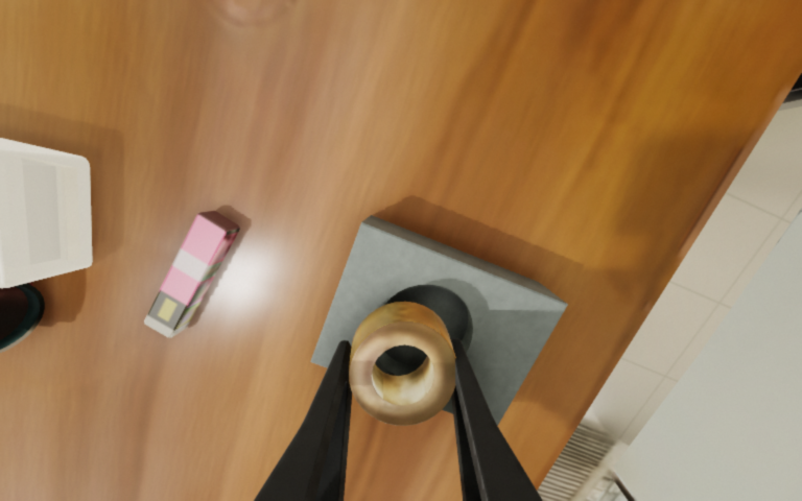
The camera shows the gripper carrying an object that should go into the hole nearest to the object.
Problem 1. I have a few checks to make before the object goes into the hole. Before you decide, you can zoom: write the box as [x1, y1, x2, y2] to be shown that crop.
[260, 190, 540, 470]
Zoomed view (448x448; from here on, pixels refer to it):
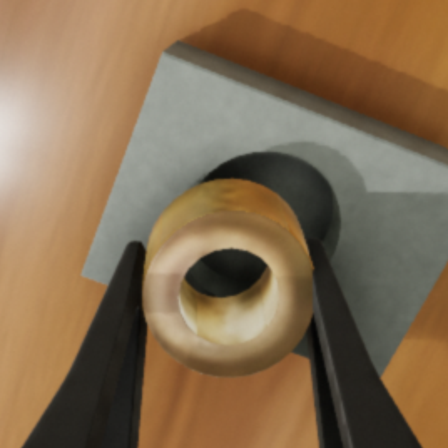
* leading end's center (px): [223, 256]
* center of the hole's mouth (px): [259, 231]
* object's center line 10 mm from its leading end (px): [222, 278]
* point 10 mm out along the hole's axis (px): [260, 250]
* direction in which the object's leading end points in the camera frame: [0.02, -0.23, 0.97]

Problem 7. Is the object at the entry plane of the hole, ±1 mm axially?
no
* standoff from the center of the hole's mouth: 7.4 mm
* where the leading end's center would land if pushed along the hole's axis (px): [224, 241]
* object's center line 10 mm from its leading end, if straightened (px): [222, 278]

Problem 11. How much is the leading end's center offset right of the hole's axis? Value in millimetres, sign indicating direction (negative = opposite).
-10.0

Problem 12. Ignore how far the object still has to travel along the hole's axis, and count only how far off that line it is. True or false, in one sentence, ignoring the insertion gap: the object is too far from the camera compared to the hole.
True, it is too far from the camera.

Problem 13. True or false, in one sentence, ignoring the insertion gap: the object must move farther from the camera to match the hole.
False, it must not move farther from the camera.
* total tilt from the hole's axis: 1°
